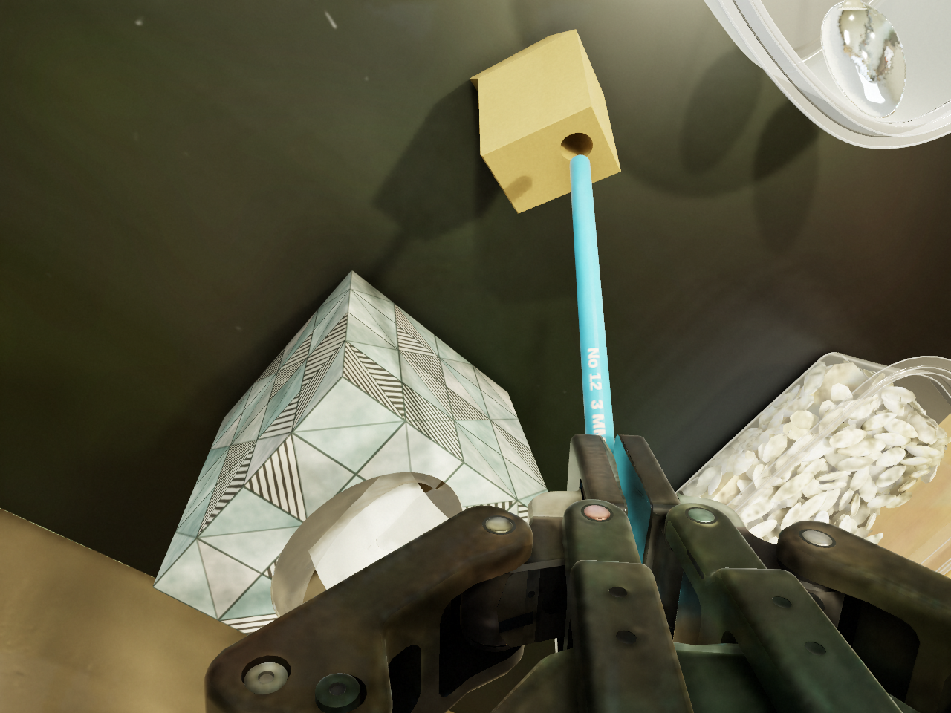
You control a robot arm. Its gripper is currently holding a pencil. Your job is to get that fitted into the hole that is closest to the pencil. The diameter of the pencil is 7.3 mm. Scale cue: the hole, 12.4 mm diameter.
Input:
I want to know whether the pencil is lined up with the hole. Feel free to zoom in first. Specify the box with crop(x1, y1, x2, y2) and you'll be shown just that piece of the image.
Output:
crop(510, 90, 650, 230)
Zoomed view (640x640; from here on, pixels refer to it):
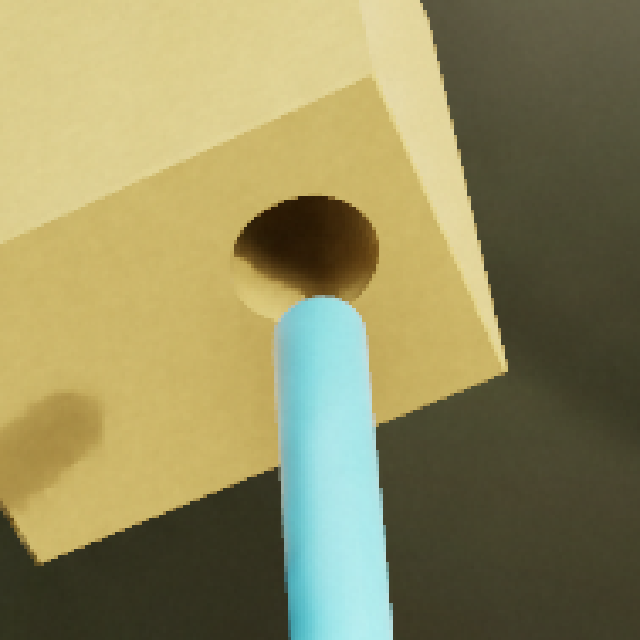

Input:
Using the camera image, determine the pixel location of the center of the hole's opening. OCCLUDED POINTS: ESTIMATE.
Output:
(304, 260)

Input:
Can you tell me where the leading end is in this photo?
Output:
(318, 329)

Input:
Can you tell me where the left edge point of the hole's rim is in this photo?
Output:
(230, 277)

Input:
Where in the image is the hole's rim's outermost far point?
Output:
(314, 320)

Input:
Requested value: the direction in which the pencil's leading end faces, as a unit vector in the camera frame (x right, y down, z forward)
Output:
[0.05, -0.80, 0.60]

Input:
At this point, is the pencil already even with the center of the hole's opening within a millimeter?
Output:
no

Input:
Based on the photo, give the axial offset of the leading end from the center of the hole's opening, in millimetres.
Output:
14.6

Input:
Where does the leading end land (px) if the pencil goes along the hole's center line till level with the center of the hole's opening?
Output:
(299, 217)

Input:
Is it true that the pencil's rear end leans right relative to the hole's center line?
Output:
no

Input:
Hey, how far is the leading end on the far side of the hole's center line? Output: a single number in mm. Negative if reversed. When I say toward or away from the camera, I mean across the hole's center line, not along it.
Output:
-4.2
